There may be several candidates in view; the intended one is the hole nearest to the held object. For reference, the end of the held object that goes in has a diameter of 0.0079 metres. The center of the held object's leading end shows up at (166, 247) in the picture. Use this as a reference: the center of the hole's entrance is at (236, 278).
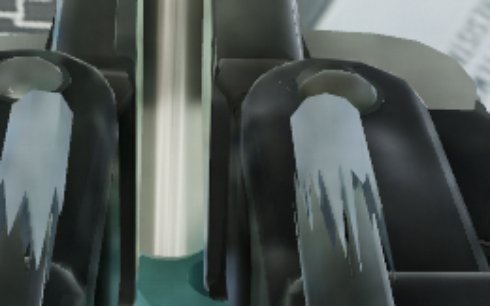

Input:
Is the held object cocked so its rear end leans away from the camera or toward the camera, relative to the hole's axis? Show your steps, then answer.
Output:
Leading end at (166, 247)
20 mm back along its center line: (171, 49)
If it were straight, that would be at (171, 55)
The difference has a component of 6.8 px away from the camera
At about 3.52 px/mm, that's 6.8 / 3.52 = 1.9 mm
Its rear end leans asin(1.9 / 20) = 5° that way, so its leading end points toward the camera
Answer: away
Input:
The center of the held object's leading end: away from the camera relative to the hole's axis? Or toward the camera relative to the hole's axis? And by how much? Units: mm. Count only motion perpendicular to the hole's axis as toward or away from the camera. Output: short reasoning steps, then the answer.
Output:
Leading end at (166, 247), hole at (236, 278)
Gap along the axis ≈ 2.1 mm
Pushed straight in, it lands at (166, 267)
Its miss has a component of 7.7 px away from the camera
Scale that way ≈ 4.99 px/mm
Offset = 7.7 / 4.99 = 1.5 mm
Answer: away, 1.5 mm
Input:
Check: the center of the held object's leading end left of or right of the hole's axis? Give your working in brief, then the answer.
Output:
Leading end at (166, 247), hole at (236, 278)
Gap along the axis ≈ 2.1 mm
Pushed straight in, it lands at (166, 267)
Its miss has a component of 69.9 px left
Scale that way ≈ 10.25 px/mm
Offset = 69.9 / 10.25 = 6.8 mm
Answer: left
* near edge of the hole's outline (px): (236, 303)
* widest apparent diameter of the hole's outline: 98 px
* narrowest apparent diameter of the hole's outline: 48 px
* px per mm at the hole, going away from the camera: 5.1
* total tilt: 6°
